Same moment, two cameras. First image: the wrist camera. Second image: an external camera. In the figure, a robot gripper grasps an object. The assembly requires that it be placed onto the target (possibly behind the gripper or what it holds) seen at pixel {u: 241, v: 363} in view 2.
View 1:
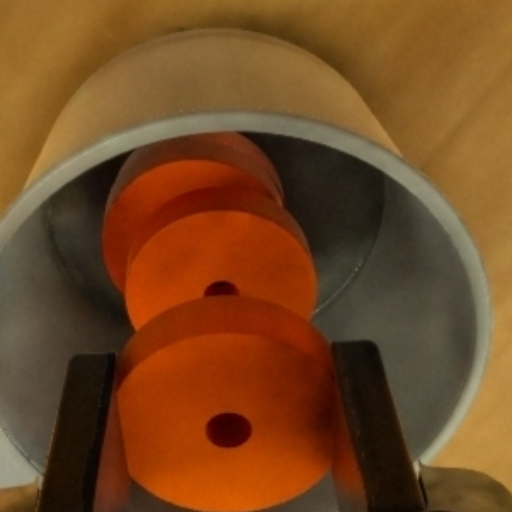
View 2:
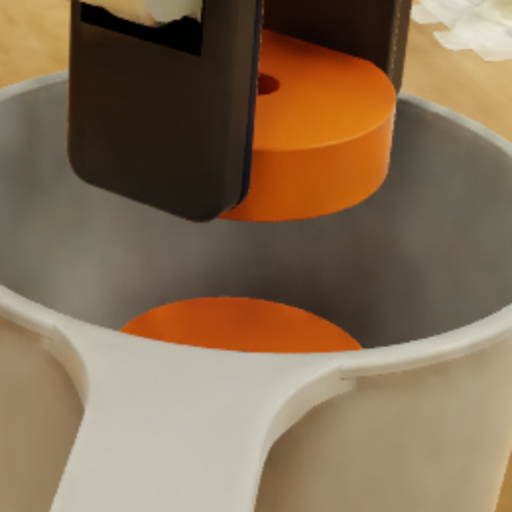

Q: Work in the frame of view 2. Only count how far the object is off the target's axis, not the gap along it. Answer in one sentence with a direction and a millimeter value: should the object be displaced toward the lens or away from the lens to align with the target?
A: It should be displaced 0.8 mm toward the lens.
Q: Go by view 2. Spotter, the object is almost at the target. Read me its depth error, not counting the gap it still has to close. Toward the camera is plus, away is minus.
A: -0.8 mm
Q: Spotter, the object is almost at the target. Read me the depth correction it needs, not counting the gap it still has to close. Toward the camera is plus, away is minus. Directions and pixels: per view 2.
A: +0.8 mm
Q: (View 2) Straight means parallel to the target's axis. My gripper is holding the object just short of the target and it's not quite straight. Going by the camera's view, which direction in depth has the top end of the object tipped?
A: Toward the camera
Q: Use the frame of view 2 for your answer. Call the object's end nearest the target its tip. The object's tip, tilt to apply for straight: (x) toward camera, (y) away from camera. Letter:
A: x
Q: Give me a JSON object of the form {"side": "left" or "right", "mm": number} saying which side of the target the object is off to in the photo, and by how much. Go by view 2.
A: {"side": "left", "mm": 1.8}
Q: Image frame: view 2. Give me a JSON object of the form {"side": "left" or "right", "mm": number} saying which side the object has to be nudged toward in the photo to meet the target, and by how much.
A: {"side": "right", "mm": 1.8}
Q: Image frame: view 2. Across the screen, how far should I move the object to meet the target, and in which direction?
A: 1.8 mm to the right
